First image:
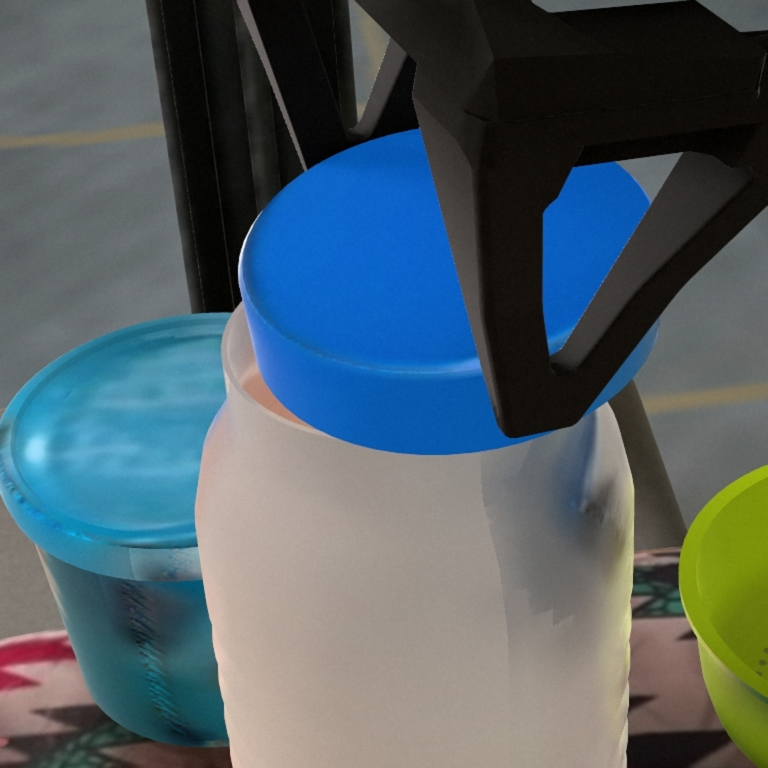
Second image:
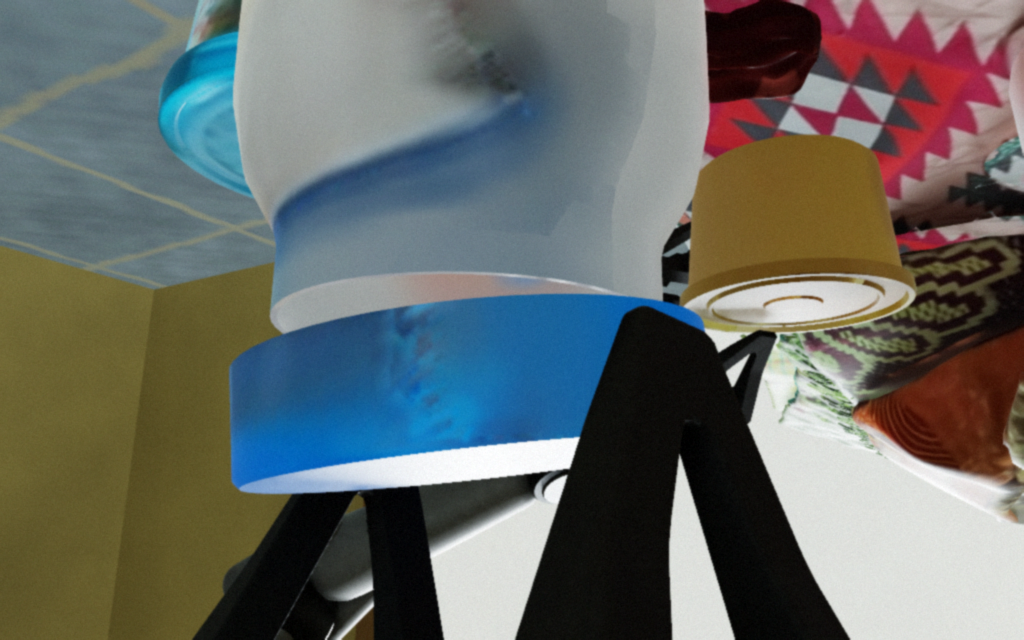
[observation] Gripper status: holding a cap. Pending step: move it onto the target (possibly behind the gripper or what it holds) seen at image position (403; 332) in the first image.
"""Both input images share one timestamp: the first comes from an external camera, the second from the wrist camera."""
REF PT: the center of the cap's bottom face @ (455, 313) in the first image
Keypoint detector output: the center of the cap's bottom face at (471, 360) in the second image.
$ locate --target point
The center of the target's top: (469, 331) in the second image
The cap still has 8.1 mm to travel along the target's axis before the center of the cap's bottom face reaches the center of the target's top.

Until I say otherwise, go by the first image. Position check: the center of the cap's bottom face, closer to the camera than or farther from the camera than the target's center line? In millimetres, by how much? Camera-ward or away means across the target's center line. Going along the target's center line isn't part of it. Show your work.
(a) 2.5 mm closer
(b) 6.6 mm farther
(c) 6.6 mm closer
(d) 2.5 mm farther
The first image: leading end at (455, 313), target at (403, 332)
The second image: leading end at (471, 360), target at (469, 331)
Let g be the gap along the axis, d the offset away from the first image's camera, and s the offset to the right in the first image
s ≈ 10.2 mm
In the first image it looks 3.0 mm out along the axis: 0.83 g + 0.55 d - 0.01 s = 3.0
In the second image it looks 0.5 mm across the axis (right is positive): -0.86 d - 0.51 s = 0.5
Solving: g = 8.1 mm, d = -6.6 mm
Final answer: c
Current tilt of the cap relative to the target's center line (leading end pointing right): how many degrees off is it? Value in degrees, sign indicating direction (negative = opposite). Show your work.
Leading end at (455, 313)
10 mm back along its center line: (450, 272)
If it were straight, that would be at (453, 268)
The difference has a component of 3.6 px left
At about 5.34 px/mm, that's 3.6 / 5.34 = 0.7 mm
Its back end leans asin(0.7 / 10) = 4° that way, so its leading end points right
Final answer: 4
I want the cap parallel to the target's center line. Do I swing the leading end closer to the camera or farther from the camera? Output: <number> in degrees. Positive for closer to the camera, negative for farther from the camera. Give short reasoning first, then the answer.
Leading end at (455, 313)
10 mm back along its center line: (450, 272)
If it were straight, that would be at (453, 268)
The difference has a component of 2.8 px closer to the camera
At about 2.8 px/mm, that's 2.8 / 2.8 = 1.0 mm
Its back end leans asin(1.0 / 10) = 6° that way, so its leading end points farther from the camera
Final answer: 6
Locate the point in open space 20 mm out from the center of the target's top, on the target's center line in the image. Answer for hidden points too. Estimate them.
(398, 245)
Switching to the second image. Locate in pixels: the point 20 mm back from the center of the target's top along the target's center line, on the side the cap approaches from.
(466, 438)
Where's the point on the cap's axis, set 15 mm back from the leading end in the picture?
(480, 449)
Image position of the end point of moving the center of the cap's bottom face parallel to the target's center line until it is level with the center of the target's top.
(472, 314)
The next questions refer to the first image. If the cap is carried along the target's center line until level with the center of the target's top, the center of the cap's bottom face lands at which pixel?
(456, 348)
